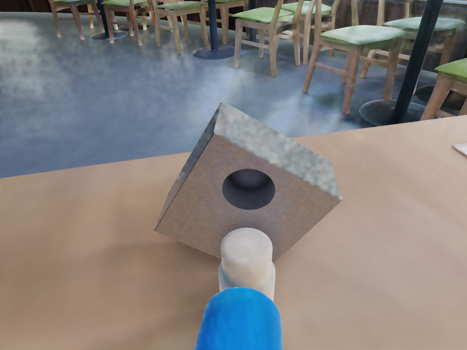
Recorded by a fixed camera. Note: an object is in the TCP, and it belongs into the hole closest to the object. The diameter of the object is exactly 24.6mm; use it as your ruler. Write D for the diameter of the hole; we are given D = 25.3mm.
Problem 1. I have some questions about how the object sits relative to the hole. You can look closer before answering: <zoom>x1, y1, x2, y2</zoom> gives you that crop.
<zoom>120, 90, 380, 350</zoom>
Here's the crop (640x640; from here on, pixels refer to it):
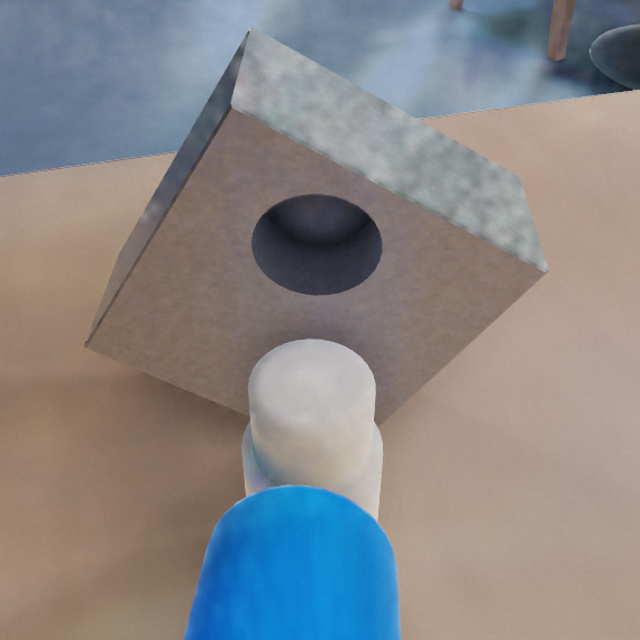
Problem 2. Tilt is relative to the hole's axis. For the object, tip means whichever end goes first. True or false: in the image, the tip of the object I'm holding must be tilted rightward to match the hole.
False
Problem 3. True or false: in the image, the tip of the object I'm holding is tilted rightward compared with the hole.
True
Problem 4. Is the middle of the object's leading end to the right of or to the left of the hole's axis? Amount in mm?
right, 0.4 mm
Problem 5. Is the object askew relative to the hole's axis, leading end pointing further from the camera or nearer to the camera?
further
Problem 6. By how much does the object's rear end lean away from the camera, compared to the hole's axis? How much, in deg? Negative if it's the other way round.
-20
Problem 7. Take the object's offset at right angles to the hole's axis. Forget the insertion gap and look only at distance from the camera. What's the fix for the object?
Move it toward the camera.
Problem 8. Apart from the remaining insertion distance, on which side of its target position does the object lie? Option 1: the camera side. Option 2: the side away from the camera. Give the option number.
2
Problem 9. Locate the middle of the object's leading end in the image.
(300, 566)
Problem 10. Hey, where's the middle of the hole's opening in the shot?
(316, 247)
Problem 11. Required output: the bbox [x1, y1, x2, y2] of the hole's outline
[252, 194, 382, 295]
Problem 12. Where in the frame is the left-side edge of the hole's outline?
(251, 243)
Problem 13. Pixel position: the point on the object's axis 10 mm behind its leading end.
(294, 628)
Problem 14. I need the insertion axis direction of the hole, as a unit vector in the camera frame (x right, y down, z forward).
[0.08, -0.60, 0.80]
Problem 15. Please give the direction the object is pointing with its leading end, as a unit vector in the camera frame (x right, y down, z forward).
[0.10, -0.27, 0.96]
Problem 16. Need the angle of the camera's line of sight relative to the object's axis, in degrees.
41°
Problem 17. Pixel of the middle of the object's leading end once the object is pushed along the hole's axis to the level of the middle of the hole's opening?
(318, 254)
